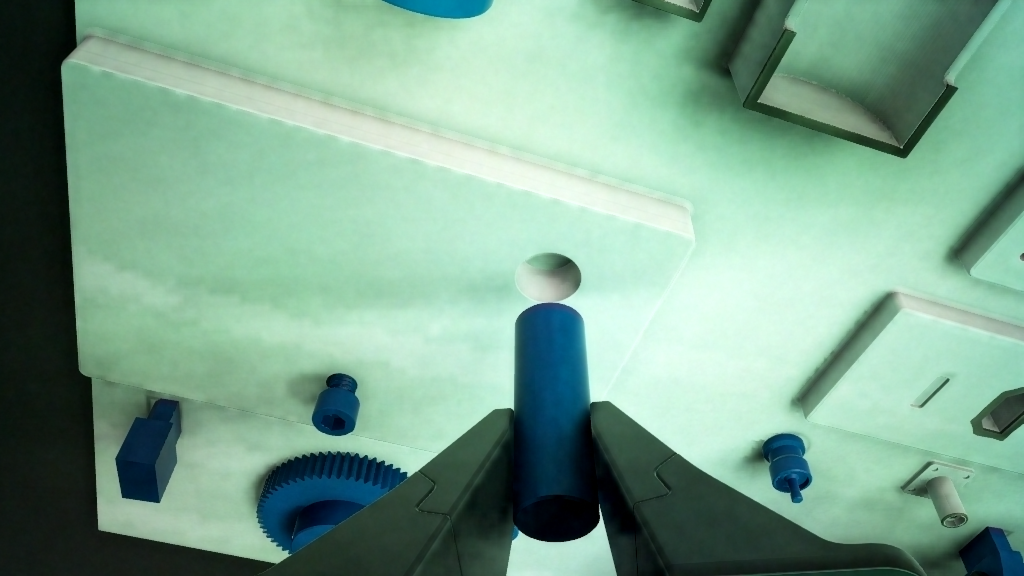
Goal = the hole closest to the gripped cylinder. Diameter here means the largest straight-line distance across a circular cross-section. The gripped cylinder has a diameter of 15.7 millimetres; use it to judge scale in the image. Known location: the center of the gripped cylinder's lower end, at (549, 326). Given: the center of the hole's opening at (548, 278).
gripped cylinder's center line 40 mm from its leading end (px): (554, 478)
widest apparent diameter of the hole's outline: 65 px
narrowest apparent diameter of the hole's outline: 50 px
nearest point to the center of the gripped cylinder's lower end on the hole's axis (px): (548, 355)
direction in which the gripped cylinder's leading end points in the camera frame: [0.01, -0.68, 0.73]
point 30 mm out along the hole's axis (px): (548, 363)
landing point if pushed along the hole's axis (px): (549, 250)
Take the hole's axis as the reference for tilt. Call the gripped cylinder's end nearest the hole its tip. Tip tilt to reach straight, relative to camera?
2° away from the camera.
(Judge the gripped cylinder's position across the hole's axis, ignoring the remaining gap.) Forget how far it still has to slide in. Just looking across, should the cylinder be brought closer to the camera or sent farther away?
farther away
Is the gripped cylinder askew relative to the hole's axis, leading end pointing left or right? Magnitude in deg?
left, 1°
